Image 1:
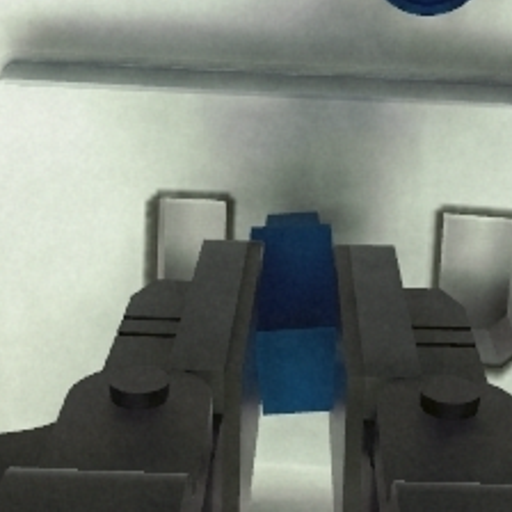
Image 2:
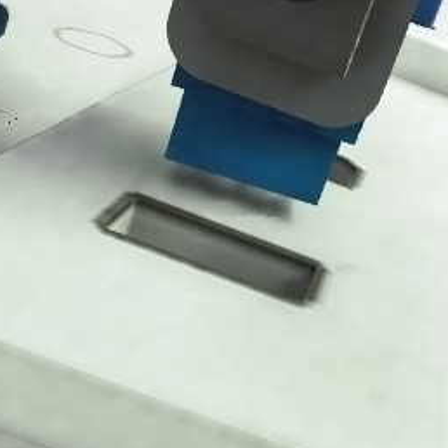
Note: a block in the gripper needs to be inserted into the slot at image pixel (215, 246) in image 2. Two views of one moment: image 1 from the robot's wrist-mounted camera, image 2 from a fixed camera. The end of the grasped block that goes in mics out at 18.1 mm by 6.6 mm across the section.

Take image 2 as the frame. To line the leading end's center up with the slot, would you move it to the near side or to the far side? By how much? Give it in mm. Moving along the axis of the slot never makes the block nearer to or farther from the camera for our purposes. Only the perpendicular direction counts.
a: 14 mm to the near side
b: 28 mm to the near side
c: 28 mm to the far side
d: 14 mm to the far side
a
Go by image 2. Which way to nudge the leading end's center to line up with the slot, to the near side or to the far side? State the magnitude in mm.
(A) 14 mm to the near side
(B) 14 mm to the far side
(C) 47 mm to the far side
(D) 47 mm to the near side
A
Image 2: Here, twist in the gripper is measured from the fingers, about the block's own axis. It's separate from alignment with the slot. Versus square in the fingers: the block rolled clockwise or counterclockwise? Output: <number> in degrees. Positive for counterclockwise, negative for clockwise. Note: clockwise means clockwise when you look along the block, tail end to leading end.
8
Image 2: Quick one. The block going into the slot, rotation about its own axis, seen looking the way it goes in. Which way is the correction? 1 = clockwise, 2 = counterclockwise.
1
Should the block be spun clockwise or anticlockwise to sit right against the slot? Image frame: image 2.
clockwise
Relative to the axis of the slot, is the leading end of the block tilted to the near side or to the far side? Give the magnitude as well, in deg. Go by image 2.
0°
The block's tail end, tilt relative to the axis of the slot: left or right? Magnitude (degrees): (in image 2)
0°
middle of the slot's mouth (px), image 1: x=189, y=275
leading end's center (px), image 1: x=300, y=280
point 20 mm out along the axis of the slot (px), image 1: x=176, y=341
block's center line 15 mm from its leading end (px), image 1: x=300, y=328
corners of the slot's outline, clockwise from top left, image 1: x=157, y=197, x=226, y=200, x=221, y=352, x=154, y=349
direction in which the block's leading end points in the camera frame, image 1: [0.01, -0.21, 0.98]
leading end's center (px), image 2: x=245, y=173
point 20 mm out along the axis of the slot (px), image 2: x=278, y=62
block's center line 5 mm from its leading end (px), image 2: x=258, y=134
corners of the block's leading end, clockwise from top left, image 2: x=173, y=139, x=318, y=186, x=318, y=207, x=163, y=158
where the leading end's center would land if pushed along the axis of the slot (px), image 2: x=236, y=196
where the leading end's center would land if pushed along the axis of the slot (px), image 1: x=300, y=270
